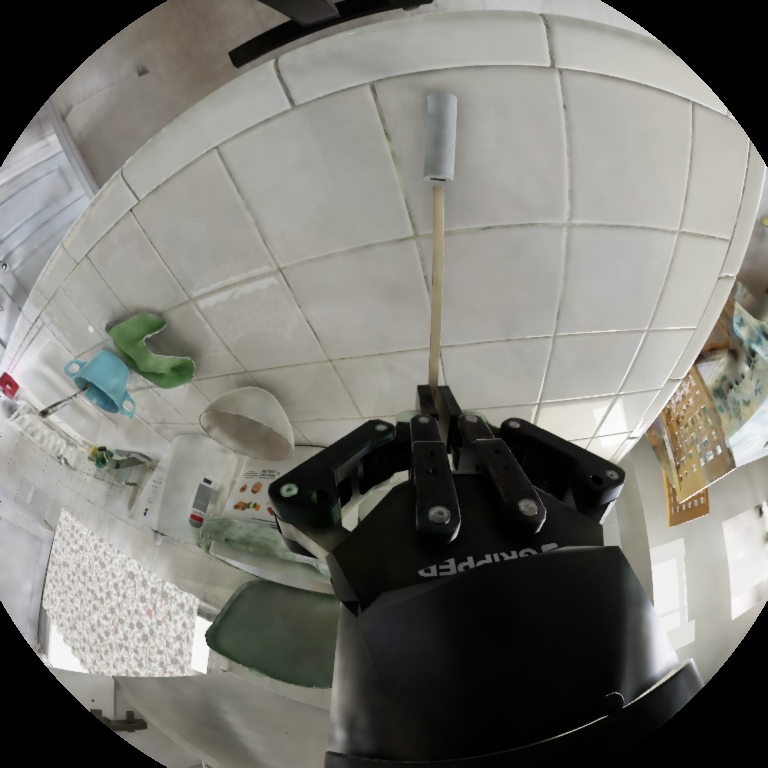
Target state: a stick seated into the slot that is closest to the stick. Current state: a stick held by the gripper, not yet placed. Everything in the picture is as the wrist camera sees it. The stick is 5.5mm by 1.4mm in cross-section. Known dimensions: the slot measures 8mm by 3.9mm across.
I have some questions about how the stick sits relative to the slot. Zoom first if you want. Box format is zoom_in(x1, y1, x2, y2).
zoom_in(400, 140, 500, 240)
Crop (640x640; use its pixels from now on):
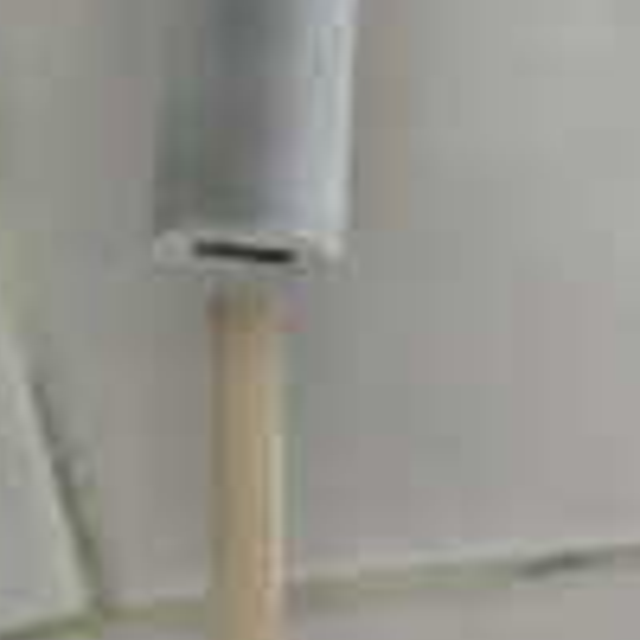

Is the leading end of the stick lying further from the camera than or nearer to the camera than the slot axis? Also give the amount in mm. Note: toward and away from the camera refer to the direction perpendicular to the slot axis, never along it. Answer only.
Further, 3.6 mm

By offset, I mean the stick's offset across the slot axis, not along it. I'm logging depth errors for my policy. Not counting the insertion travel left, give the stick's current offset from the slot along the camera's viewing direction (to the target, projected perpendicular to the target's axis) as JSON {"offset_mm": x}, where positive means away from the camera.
{"offset_mm": 3.6}

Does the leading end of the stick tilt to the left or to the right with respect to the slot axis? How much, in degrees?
Left, 4 deg

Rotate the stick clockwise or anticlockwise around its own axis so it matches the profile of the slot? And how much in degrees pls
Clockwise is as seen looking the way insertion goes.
Hard to tell from this view: somewhere between 13 deg clockwise and 30 deg anticlockwise. I'd look again from closer, or from another side.

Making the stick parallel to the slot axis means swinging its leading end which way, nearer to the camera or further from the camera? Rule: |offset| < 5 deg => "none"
none

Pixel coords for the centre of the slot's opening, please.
x=243, y=252

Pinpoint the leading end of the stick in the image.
x=242, y=299

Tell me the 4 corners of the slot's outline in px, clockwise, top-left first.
x=194, y=240, x=297, y=253, x=291, y=265, x=190, y=253

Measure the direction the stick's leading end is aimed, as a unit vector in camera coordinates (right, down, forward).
[0.00, -0.94, -0.35]

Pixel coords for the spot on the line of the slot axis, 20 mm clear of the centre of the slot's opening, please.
x=225, y=488

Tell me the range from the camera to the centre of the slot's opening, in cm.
16.3 cm

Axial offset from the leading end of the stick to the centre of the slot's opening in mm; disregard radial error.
3.1 mm

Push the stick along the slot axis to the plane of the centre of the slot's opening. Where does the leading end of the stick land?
x=245, y=264
